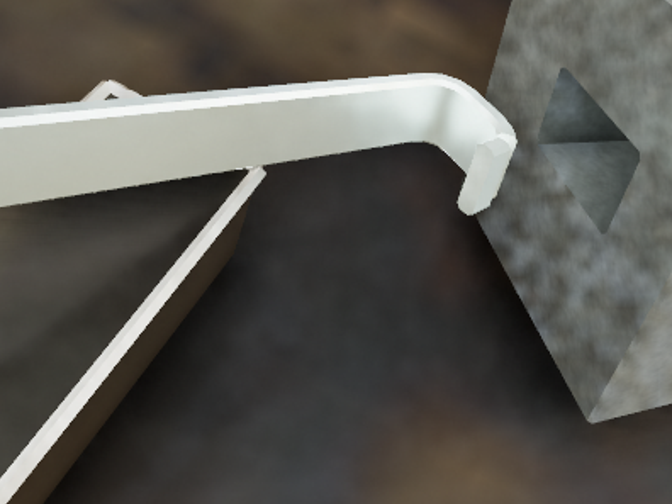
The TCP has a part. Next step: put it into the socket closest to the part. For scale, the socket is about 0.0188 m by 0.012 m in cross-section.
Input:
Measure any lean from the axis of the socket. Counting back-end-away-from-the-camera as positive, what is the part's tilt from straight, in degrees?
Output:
-14 degrees

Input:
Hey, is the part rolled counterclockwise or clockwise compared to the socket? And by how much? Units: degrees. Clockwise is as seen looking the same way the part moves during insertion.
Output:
0°

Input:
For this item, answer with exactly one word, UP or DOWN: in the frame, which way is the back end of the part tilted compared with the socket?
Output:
DOWN

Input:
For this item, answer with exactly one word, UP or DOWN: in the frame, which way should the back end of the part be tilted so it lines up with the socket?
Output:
UP
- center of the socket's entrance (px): [582, 147]
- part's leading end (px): [482, 135]
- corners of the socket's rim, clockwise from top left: [562, 63], [642, 155], [604, 237], [535, 141]
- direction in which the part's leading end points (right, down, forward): [0.76, -0.16, 0.62]
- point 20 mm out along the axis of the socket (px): [426, 154]
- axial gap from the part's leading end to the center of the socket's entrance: 13.2 mm
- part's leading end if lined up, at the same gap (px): [483, 152]
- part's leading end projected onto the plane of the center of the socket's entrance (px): [582, 132]
